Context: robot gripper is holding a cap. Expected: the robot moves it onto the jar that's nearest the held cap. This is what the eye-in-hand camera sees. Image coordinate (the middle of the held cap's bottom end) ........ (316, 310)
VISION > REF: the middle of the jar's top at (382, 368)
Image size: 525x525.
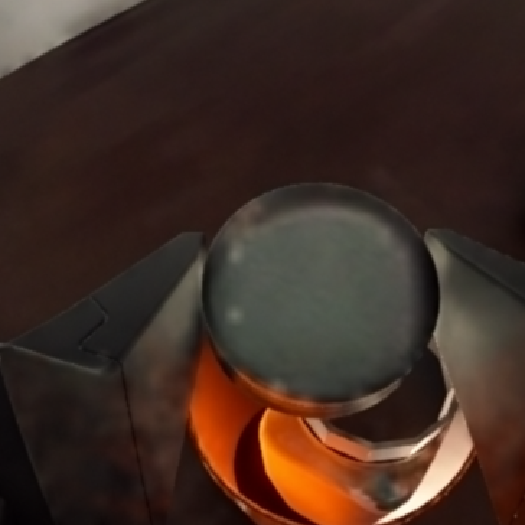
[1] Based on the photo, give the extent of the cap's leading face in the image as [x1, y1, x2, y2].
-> [204, 214, 424, 419]
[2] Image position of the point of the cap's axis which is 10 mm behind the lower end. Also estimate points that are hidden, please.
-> (321, 288)
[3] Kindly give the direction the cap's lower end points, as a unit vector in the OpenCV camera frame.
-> [0.00, 0.56, 0.83]
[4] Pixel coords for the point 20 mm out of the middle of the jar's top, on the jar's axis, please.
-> (401, 323)
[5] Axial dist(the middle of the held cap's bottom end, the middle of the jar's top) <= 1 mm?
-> No
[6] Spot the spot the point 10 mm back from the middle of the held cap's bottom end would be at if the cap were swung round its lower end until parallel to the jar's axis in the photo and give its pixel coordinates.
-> (320, 281)
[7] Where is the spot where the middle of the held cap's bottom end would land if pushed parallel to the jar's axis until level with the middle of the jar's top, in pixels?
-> (310, 347)
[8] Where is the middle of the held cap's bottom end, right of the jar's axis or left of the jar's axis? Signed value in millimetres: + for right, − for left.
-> -16
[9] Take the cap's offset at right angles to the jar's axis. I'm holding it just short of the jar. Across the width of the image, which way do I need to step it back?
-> To the right.
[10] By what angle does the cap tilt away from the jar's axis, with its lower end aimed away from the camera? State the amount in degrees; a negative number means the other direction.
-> 8
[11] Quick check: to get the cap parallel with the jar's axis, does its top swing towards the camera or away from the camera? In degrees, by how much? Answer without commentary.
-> 8 degrees away
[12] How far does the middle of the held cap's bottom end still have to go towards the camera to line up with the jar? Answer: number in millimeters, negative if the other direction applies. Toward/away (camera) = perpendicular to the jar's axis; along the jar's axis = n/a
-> 1
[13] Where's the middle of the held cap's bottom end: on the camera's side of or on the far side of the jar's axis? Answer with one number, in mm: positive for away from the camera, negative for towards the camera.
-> 1
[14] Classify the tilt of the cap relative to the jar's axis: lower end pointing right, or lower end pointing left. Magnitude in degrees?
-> 3 degrees left
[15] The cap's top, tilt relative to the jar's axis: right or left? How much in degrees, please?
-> 3 degrees right
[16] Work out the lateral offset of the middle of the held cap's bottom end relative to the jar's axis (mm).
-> 16
